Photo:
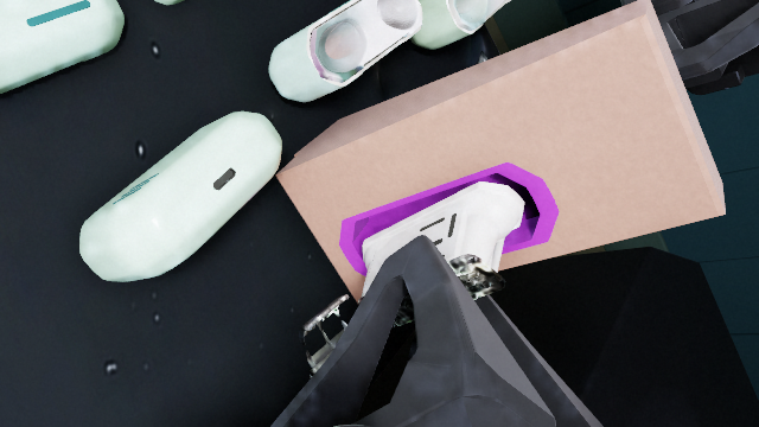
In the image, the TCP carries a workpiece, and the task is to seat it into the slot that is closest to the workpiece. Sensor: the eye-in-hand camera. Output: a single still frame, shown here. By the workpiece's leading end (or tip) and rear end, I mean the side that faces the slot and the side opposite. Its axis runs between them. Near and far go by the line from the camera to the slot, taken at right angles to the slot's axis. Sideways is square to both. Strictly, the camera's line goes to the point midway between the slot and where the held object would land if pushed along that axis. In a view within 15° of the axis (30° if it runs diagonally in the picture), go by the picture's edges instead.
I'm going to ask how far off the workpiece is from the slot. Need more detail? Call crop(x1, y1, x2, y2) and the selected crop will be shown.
crop(260, 50, 620, 410)
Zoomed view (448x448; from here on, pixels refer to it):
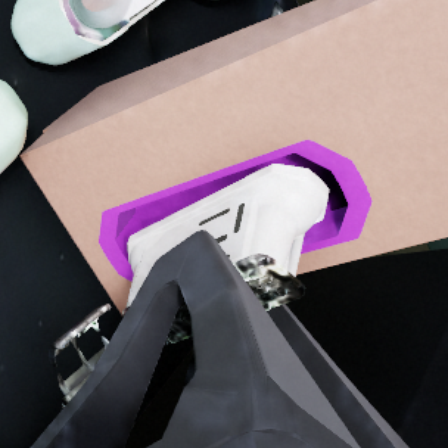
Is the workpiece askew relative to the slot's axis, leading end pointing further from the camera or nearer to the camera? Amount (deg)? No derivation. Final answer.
12° nearer
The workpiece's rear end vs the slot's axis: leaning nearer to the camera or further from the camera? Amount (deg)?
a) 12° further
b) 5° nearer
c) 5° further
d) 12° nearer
a
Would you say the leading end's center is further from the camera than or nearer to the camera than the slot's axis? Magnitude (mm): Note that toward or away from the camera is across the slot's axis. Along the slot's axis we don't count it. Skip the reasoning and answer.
3.2 mm nearer
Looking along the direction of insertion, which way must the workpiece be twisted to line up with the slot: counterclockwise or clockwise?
clockwise
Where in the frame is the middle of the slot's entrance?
[222, 224]
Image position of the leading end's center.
[221, 223]
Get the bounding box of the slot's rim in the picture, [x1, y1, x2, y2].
[116, 154, 345, 281]
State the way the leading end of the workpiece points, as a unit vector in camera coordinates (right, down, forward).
[0.23, -0.73, 0.65]
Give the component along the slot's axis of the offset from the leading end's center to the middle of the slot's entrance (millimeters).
4.2
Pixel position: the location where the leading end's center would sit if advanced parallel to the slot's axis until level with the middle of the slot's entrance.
[226, 214]
